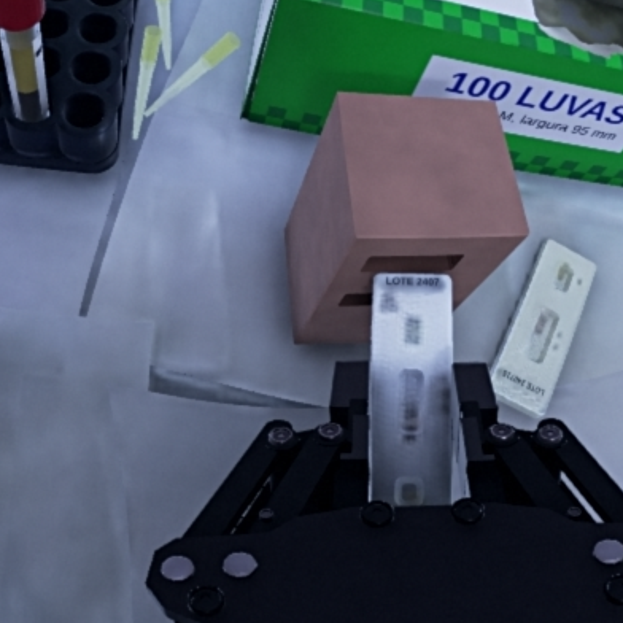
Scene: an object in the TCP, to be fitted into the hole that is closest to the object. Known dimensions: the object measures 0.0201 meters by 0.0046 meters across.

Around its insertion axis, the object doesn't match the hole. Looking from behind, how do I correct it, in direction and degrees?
Clockwise by 16°
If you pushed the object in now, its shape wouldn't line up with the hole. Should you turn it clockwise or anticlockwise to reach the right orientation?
Turn it clockwise.
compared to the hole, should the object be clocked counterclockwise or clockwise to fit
clockwise
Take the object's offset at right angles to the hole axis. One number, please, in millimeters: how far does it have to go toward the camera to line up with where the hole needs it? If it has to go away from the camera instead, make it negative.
+5 mm
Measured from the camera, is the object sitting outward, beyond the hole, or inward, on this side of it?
Outward
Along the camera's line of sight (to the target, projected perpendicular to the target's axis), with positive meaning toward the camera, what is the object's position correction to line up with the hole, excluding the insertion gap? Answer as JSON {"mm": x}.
{"mm": 5}
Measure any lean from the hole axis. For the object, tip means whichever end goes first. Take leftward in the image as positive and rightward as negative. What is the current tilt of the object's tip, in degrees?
-10°
